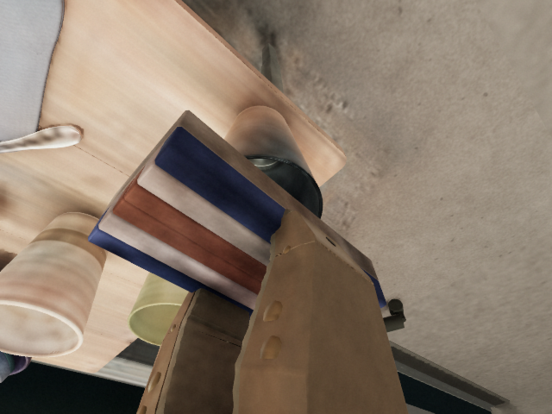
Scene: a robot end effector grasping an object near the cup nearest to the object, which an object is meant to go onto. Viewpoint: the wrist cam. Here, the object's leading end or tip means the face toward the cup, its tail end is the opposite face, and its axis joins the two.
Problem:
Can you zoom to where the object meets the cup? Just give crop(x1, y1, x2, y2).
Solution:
crop(110, 0, 450, 340)
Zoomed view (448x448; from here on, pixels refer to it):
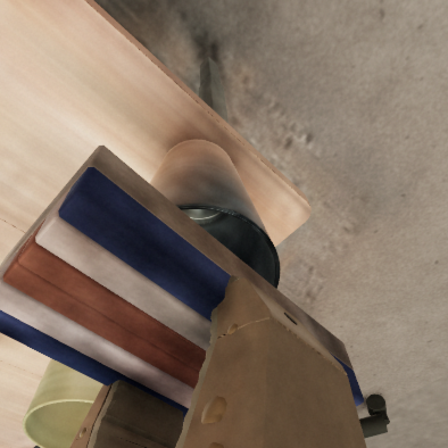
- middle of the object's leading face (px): [193, 303]

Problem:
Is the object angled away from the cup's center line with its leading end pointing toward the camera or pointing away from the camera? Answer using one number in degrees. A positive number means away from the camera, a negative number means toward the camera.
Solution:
1.3
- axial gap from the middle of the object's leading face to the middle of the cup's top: 21.0 mm
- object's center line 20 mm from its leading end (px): [192, 342]
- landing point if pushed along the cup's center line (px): [193, 269]

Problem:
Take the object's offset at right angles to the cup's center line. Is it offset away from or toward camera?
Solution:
Toward

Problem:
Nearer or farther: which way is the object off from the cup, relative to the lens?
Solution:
Nearer
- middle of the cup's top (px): [196, 280]
